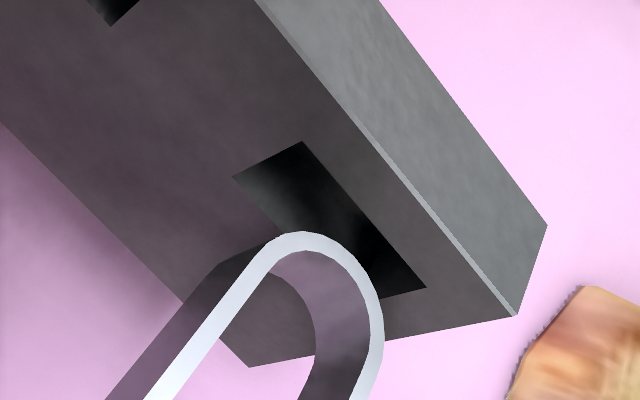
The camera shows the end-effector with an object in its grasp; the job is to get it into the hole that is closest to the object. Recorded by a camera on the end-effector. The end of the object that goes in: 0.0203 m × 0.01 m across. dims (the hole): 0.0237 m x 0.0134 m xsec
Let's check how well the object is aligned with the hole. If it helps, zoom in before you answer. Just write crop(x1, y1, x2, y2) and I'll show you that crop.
crop(130, 50, 480, 400)
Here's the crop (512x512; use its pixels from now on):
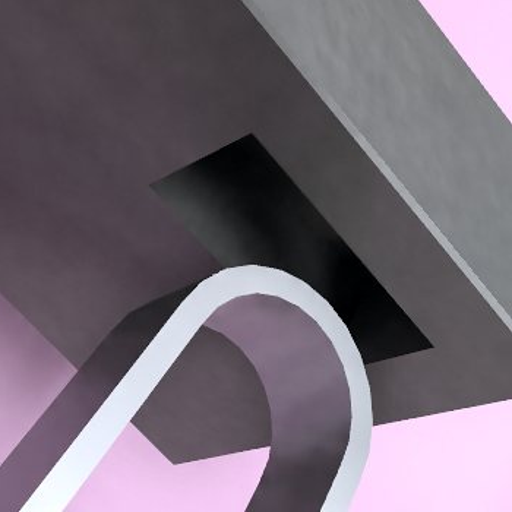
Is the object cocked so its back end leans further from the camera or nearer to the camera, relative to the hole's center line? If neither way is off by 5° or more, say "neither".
neither
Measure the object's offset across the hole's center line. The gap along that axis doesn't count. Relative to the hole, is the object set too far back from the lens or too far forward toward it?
Too far back from the lens, 2.8 mm.
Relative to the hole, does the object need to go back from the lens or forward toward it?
Forward toward the lens, 2.8 mm.
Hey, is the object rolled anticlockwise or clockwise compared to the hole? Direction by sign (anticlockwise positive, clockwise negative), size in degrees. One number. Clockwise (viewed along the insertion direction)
2
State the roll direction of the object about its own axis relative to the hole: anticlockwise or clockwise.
Anticlockwise
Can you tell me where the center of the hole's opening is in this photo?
(290, 265)
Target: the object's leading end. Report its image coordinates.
(288, 316)
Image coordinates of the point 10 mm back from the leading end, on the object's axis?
(233, 406)
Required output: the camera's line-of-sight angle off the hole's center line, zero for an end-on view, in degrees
52°
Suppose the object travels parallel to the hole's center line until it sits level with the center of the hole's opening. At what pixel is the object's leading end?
(300, 295)
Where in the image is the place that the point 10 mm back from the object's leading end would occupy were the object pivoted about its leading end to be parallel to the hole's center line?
(235, 407)
